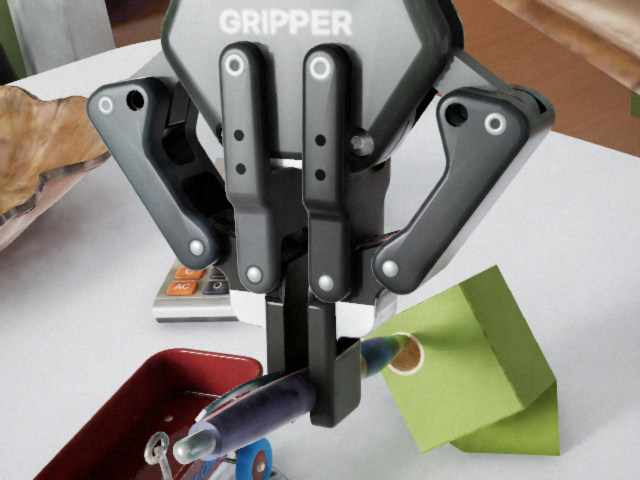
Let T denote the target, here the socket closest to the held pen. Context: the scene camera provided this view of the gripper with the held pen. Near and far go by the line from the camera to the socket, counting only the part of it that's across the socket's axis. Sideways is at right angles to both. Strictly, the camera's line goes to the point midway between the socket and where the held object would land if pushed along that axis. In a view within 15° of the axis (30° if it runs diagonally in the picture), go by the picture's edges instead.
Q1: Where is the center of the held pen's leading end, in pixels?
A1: (406, 338)

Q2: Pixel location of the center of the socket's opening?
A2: (403, 353)

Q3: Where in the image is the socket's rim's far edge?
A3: (389, 361)

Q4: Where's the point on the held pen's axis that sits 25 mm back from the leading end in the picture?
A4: (377, 353)

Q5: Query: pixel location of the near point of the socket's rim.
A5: (418, 345)

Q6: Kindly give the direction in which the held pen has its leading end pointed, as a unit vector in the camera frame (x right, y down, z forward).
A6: [0.44, -0.12, 0.89]

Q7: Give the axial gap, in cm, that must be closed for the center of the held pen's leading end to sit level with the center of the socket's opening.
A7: 0.21 cm

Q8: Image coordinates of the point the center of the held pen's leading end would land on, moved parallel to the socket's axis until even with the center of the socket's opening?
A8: (408, 337)

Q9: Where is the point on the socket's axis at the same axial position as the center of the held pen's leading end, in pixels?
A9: (401, 355)

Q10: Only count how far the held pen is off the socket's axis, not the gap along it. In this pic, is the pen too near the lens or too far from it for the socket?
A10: Too near

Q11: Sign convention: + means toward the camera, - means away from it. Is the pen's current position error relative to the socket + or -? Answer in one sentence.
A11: The error is +.

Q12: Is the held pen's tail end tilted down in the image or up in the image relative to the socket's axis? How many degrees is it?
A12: 0.9° up

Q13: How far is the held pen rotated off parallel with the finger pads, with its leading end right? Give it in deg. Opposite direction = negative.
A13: 0.5

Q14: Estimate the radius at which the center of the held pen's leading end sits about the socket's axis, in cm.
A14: 0.63
